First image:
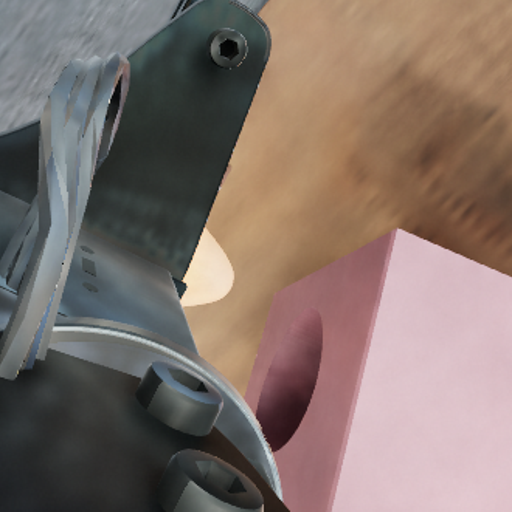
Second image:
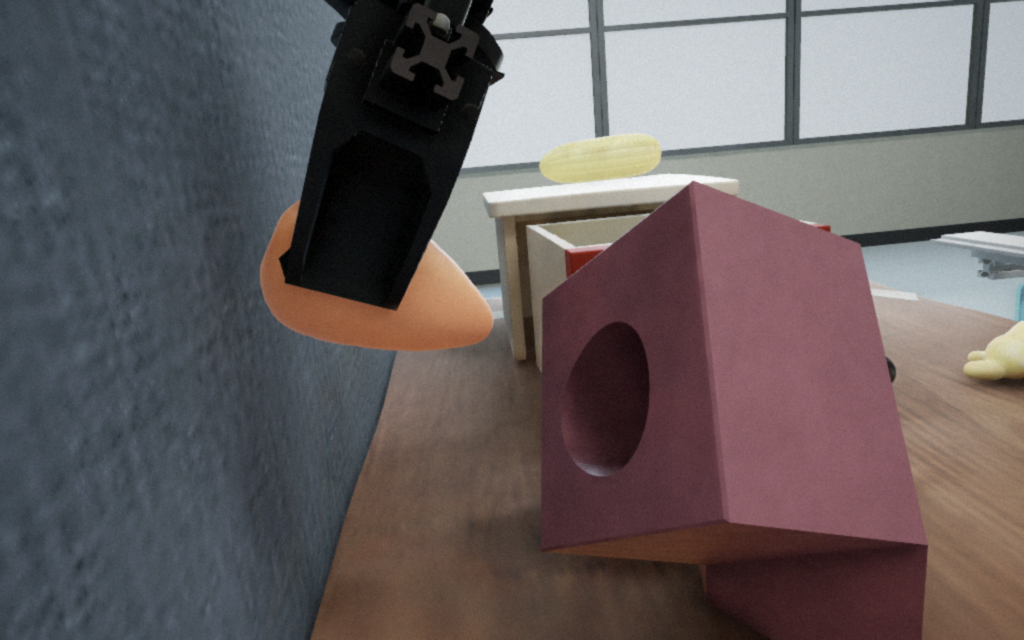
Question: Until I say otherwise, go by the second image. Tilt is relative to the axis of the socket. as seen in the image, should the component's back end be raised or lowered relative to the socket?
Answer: it should be lowered.
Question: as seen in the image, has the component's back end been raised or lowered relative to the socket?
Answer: it's been raised.
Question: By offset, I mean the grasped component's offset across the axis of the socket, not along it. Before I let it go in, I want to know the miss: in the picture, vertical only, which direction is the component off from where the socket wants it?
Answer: Up
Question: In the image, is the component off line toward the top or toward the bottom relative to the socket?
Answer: Toward the top
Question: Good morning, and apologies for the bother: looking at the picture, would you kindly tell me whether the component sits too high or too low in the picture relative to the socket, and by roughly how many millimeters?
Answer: Too high, by 11 mm
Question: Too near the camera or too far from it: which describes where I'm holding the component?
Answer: Too far from it.
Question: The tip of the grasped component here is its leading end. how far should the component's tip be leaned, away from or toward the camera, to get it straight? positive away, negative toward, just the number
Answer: +2°
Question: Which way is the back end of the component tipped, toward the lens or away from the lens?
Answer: Away from the lens
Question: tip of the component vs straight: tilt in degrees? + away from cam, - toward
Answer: -2°
